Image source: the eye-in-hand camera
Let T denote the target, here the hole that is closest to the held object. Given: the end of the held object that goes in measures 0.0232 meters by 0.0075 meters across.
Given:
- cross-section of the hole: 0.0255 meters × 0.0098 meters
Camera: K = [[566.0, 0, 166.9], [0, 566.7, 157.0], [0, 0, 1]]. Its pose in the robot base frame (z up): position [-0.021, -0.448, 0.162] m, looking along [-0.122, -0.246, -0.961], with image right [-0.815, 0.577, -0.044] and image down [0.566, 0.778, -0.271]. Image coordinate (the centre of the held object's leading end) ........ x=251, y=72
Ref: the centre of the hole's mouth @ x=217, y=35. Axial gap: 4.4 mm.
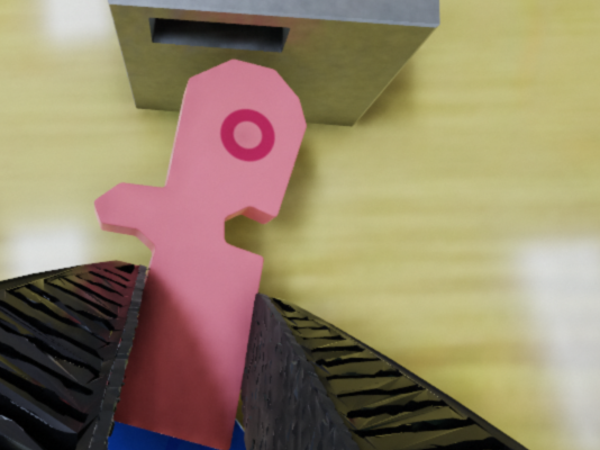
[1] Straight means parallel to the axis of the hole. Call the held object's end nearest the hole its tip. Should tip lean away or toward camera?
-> toward
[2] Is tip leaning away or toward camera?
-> away
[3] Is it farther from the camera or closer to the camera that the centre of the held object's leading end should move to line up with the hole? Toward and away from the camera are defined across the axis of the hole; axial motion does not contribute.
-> closer
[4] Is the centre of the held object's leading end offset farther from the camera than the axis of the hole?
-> yes
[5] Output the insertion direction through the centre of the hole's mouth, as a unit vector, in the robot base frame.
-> [-0.66, -0.75, 0.00]
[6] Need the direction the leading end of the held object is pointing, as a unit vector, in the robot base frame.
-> [-0.77, -0.64, -0.06]
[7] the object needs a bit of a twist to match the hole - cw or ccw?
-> ccw
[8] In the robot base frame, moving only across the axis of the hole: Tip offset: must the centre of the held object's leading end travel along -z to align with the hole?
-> no
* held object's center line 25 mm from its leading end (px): x=221, y=192
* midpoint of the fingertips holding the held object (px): x=193, y=300
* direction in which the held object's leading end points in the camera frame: [0.26, -0.91, 0.31]
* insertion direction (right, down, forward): [0.10, -0.96, 0.27]
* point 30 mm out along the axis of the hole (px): x=203, y=191
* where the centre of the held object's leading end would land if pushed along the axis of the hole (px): x=252, y=51
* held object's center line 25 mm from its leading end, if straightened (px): x=242, y=197
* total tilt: 10 degrees
